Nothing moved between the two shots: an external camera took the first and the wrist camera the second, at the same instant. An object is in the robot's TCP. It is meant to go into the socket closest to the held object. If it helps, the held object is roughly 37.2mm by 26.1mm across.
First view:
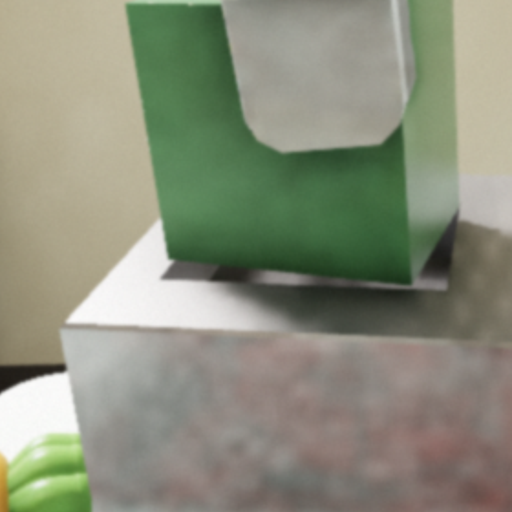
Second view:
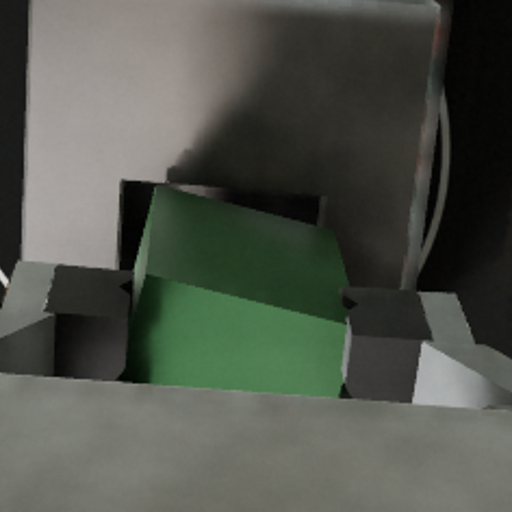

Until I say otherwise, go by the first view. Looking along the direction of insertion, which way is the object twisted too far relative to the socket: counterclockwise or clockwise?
clockwise
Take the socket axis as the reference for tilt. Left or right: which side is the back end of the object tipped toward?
Left
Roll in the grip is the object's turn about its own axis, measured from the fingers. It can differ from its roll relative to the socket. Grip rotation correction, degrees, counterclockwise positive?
+10°
